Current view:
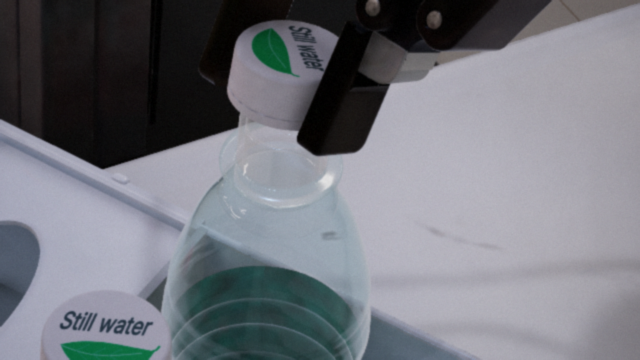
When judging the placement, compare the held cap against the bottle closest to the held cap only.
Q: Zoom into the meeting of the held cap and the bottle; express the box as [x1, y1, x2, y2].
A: [210, 10, 410, 210]
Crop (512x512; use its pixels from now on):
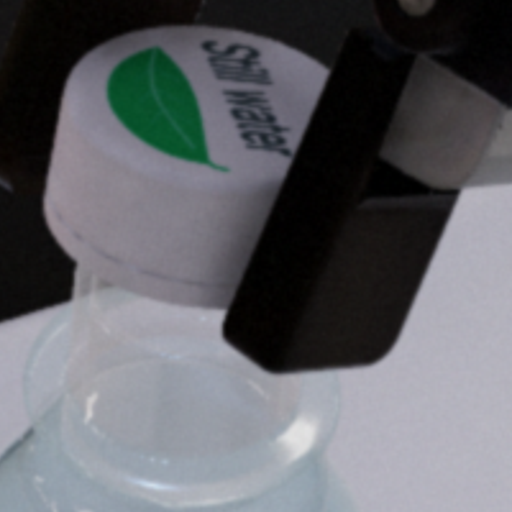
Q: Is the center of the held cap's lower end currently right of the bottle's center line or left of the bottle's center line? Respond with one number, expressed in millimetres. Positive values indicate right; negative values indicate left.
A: -0.2
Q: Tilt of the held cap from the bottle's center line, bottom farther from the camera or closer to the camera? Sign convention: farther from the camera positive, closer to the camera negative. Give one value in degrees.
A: -9
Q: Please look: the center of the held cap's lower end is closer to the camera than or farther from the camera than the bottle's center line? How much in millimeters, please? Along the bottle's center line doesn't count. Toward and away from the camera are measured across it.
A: Farther, 1.8 mm
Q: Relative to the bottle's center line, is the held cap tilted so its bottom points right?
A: No
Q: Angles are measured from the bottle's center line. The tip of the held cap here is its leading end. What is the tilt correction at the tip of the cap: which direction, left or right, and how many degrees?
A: Right, 3°
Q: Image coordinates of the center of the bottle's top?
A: [193, 281]
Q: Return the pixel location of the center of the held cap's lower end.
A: [196, 222]
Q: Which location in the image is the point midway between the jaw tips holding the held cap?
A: [172, 267]
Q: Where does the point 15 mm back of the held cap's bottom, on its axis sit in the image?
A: [214, 104]
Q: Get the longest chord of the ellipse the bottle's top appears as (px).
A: 236 px
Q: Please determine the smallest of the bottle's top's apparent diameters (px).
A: 159 px
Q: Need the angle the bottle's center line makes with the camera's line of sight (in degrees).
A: 48°
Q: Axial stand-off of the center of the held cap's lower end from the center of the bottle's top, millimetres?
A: 6.8 mm
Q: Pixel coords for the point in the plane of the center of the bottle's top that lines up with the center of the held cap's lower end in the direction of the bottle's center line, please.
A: [192, 269]
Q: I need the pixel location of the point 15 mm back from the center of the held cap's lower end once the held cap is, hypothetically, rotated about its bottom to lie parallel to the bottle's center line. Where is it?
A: [207, 116]
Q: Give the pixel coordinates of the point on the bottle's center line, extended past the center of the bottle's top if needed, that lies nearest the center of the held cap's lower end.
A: [198, 234]
